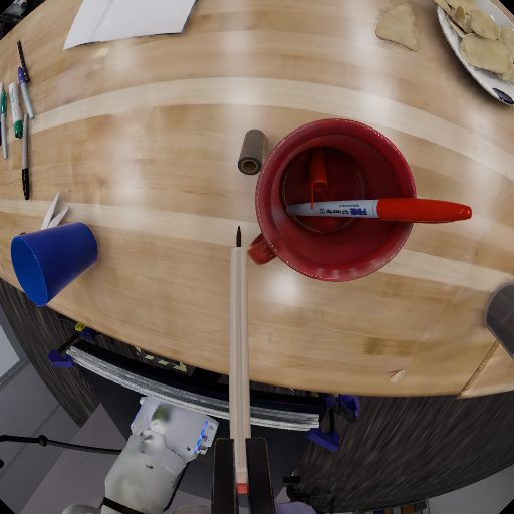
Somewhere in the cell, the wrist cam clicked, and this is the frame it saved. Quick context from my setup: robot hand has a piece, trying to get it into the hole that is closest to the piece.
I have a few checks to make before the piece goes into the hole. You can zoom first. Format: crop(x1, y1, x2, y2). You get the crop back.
crop(160, 150, 310, 300)
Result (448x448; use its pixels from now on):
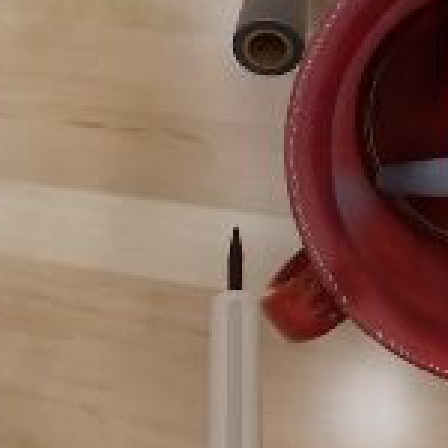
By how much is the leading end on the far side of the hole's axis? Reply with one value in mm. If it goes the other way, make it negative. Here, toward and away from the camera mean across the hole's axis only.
2.0
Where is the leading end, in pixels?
(235, 227)
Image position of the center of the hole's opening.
(267, 48)
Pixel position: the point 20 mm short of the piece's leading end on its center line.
(234, 324)
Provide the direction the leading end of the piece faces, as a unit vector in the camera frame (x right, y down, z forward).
[-0.03, -0.86, 0.51]
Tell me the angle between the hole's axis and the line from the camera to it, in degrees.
38°
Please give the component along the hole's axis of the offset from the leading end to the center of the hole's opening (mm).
50.1 mm
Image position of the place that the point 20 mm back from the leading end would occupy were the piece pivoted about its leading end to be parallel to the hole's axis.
(219, 322)
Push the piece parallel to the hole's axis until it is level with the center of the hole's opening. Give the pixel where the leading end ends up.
(267, 55)
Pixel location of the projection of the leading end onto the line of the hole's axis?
(235, 220)
